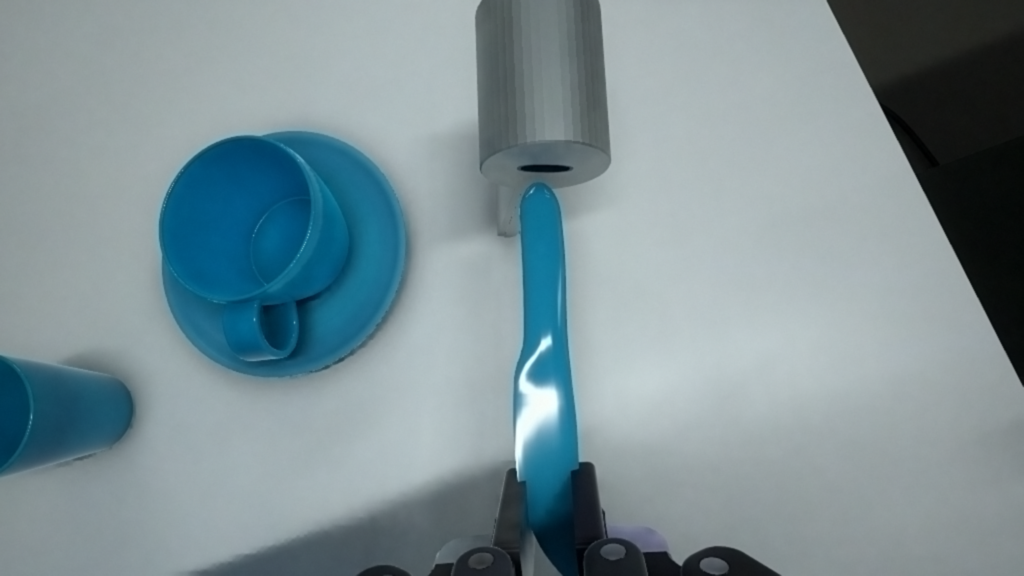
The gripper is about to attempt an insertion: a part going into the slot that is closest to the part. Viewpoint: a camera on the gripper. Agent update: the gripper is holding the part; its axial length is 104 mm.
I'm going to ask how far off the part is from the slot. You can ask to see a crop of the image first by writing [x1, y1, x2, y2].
[430, 140, 620, 330]
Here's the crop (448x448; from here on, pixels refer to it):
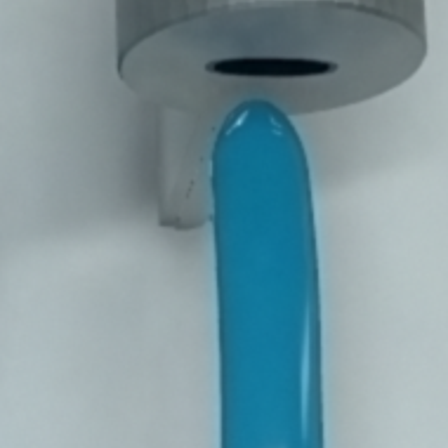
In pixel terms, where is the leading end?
x=256, y=102
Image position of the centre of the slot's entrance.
x=271, y=67
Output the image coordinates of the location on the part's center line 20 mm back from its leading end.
x=263, y=263
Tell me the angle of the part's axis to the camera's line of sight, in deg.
69
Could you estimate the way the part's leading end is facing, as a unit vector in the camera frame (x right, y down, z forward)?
[-0.04, -0.98, 0.20]
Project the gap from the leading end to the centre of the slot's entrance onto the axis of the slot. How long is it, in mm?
3 mm
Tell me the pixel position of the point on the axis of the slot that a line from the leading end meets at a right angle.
x=272, y=88
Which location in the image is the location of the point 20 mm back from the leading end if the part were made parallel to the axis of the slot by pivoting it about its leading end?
x=264, y=265
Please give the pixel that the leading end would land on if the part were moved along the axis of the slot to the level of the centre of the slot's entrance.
x=255, y=82
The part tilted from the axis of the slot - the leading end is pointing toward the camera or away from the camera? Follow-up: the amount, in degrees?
2° away
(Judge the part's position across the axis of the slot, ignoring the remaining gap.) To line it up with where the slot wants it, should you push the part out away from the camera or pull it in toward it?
Pull in
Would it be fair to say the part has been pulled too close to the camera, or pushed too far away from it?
pushed
